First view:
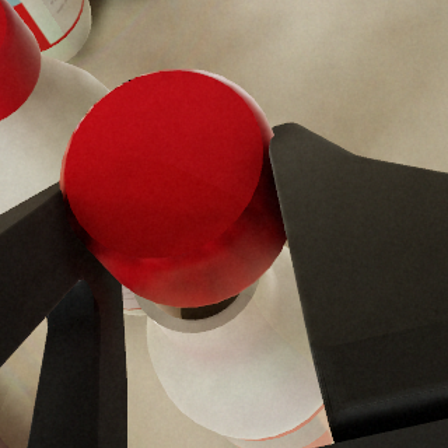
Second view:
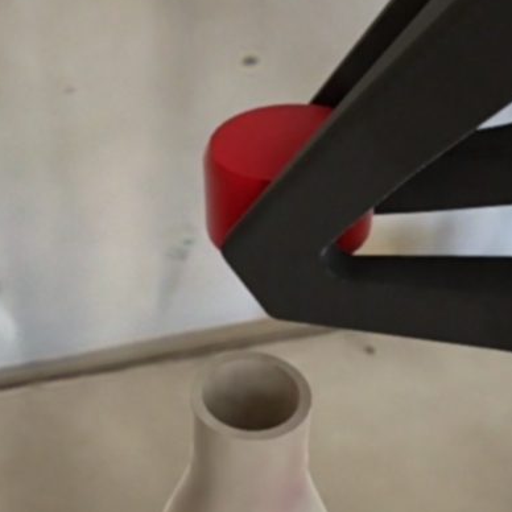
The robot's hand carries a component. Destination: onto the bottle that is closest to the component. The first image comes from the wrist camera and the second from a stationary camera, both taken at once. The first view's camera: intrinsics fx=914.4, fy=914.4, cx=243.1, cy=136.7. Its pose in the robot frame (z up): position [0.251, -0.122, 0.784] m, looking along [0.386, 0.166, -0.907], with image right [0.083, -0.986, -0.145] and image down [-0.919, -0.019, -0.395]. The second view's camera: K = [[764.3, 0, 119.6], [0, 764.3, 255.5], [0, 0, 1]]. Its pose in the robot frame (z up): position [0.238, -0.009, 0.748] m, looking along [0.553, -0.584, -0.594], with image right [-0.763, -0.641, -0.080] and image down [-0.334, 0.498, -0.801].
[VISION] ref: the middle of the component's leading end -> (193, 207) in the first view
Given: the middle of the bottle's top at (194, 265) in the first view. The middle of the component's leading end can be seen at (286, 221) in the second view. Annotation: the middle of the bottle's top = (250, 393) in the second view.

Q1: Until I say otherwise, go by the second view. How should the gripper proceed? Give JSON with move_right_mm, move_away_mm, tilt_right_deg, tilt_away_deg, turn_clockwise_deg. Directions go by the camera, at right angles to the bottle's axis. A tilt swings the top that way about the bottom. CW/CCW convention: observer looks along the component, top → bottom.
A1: {"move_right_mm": -4.6, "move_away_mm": -5.0, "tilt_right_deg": 3, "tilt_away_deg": 1, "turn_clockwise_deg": 0}
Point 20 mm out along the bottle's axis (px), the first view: (166, 227)
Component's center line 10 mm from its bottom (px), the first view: (172, 175)
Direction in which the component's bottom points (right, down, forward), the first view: [0.19, 0.42, 0.89]
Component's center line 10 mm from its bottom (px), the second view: (286, 165)
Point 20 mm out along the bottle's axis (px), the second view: (252, 307)
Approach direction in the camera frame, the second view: [0.08, 0.80, 0.59]
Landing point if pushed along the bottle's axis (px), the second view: (277, 375)
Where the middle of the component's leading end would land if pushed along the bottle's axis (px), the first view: (235, 277)
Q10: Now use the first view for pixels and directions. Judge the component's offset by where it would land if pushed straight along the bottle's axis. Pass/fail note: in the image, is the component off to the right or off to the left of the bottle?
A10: Off to the right
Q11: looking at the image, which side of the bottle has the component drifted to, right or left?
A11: right
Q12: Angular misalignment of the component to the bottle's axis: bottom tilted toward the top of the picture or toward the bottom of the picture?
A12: Down
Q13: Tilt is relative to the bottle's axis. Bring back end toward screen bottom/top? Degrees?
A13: Toward screen bottom, 2°
